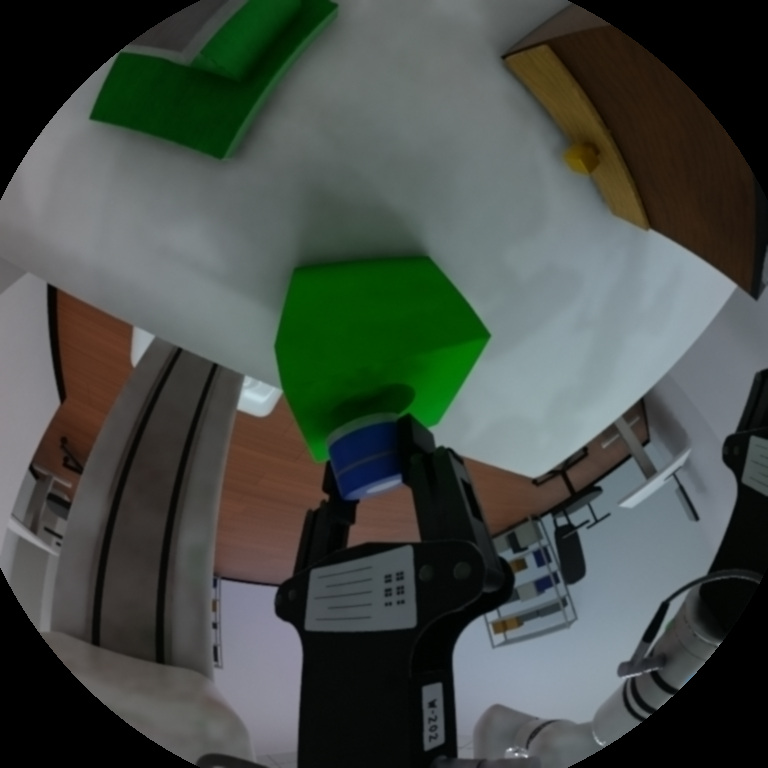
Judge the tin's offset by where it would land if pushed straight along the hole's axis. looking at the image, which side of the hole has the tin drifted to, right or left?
left
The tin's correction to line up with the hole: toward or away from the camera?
Toward
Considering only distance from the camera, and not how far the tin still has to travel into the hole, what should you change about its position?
Move it closer to the camera
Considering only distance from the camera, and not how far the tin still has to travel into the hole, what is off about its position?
It is too far from the camera
